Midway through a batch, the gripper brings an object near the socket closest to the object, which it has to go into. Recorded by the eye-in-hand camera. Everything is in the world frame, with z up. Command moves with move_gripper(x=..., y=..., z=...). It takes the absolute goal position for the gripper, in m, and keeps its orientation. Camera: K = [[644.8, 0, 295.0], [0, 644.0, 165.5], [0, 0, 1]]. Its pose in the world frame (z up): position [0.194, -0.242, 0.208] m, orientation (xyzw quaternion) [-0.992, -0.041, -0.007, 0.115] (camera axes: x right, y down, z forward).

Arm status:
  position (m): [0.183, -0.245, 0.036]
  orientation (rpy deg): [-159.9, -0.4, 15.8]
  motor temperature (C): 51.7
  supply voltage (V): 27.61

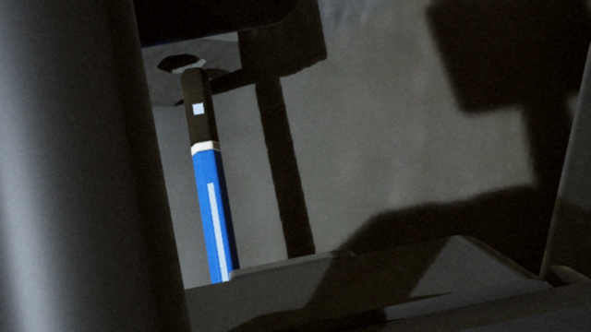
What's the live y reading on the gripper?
-0.245 m
